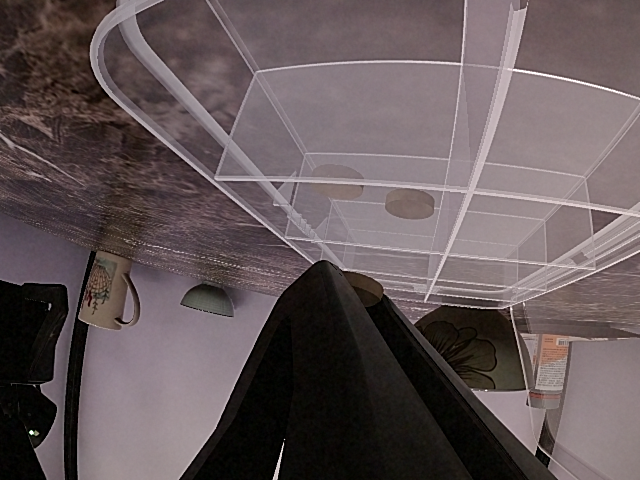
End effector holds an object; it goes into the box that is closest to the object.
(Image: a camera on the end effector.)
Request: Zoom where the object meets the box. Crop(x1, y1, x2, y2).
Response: crop(210, 150, 490, 430)
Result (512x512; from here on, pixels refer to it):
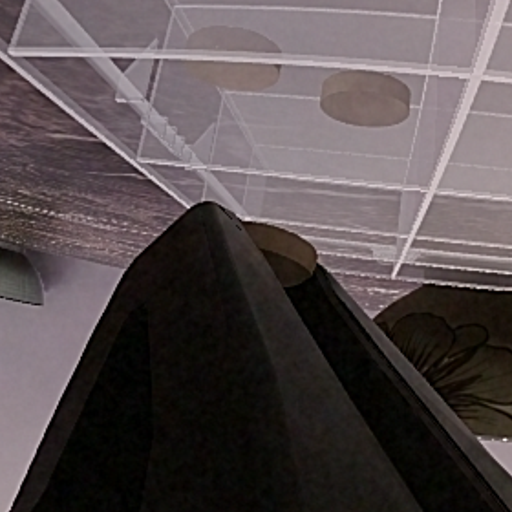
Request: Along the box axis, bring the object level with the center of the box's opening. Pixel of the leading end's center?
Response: [275, 196]
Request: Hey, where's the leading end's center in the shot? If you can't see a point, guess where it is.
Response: [269, 233]
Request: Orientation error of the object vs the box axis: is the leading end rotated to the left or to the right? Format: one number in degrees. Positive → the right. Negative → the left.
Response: 5
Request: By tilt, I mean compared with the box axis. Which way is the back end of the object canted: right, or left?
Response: It's canted left.
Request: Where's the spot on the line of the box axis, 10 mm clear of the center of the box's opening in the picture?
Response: [278, 286]
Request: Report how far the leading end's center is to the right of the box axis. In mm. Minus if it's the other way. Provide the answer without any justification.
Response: -2.1
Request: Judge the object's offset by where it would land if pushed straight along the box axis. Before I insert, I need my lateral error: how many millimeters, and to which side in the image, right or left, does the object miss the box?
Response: 2.1 mm, left
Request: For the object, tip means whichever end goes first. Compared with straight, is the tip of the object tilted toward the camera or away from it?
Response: The tip is tilted 13° away from the camera.
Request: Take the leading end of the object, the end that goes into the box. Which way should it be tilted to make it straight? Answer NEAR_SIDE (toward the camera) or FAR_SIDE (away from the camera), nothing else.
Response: NEAR_SIDE
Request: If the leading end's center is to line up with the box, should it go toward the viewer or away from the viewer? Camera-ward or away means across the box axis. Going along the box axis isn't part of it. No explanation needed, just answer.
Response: Away
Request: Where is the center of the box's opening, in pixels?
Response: [291, 204]
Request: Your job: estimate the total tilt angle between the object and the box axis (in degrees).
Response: 14 degrees
